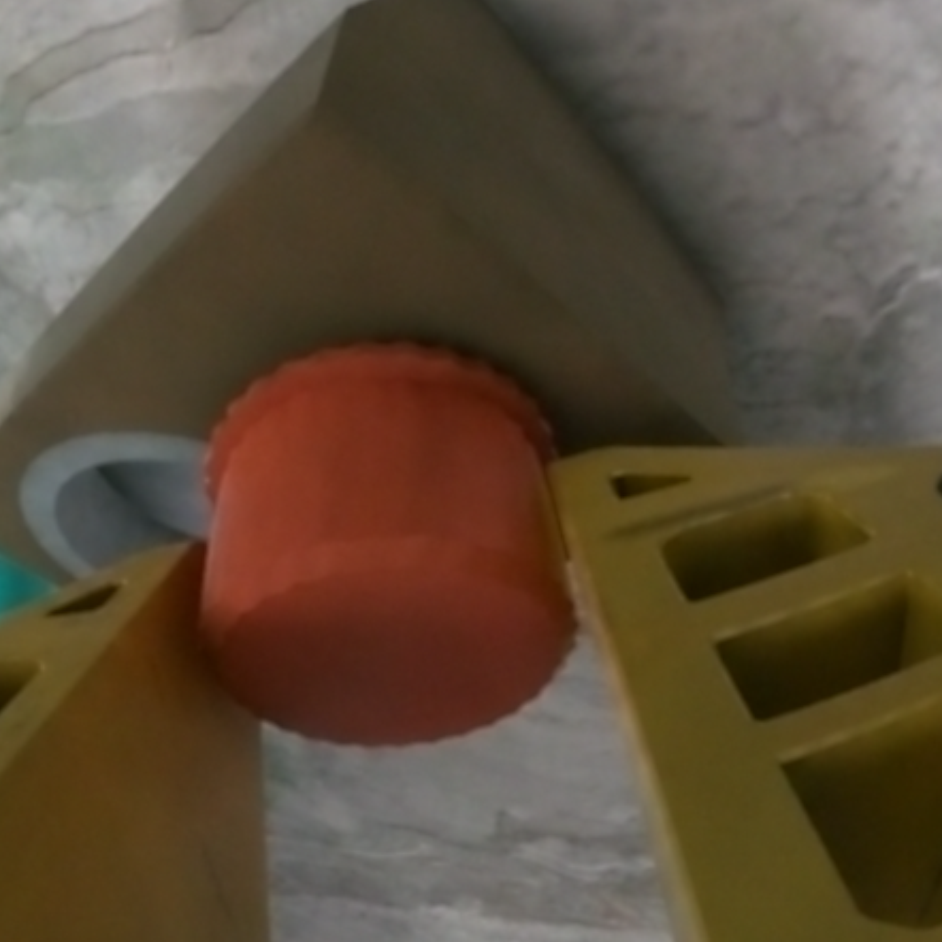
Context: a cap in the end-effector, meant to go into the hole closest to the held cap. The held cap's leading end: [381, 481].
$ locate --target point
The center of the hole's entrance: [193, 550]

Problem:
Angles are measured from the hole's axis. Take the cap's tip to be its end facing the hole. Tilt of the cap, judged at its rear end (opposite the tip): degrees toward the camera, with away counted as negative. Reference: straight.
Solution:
9°

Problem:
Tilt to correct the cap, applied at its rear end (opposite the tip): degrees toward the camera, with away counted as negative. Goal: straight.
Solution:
-9°

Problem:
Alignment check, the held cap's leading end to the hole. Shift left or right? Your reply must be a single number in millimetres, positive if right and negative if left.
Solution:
-18

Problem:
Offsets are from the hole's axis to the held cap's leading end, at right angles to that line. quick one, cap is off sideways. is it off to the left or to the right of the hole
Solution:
to the right

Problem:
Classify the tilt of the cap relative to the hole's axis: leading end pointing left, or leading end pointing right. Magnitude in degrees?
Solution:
6 deg left

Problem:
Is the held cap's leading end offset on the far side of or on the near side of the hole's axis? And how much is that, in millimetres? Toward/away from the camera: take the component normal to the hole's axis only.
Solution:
27 mm to the near side
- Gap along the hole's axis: 4 mm
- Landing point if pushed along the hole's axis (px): [385, 446]
